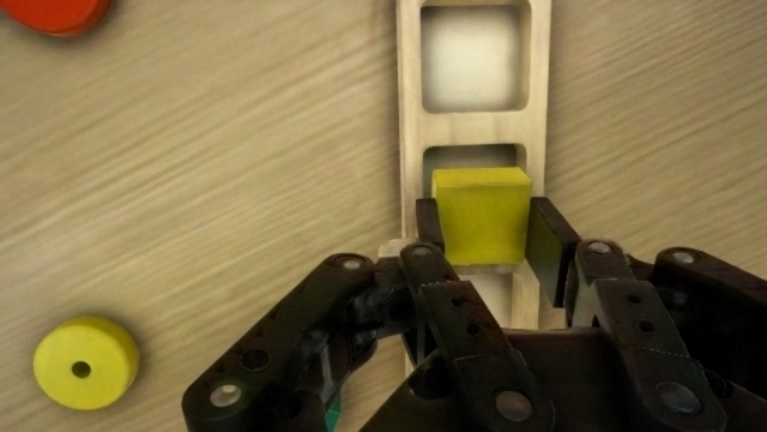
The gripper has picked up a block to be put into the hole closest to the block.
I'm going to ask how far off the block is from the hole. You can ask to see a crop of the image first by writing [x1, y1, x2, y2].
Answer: [380, 110, 570, 300]
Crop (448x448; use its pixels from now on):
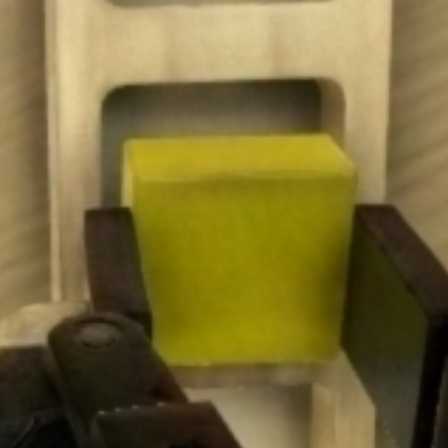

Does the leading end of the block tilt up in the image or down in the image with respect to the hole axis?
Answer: up

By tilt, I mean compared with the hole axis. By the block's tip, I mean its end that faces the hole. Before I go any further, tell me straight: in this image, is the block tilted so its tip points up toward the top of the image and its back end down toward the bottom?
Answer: Yes

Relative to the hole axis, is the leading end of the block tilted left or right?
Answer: right

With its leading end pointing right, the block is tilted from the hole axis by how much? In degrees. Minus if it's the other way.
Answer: +4.0

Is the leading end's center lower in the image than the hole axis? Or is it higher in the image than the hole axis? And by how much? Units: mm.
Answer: 3.2 mm lower

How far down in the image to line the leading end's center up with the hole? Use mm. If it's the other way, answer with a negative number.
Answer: -3.2
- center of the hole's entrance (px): (223, 203)
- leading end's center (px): (221, 228)
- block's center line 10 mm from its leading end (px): (232, 254)
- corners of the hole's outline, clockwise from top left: (100, 85), (346, 76), (338, 315), (103, 326)
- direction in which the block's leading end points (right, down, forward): [0.00, -0.40, 0.91]
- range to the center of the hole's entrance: 18.8 cm
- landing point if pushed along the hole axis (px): (214, 223)
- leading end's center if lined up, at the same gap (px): (229, 208)
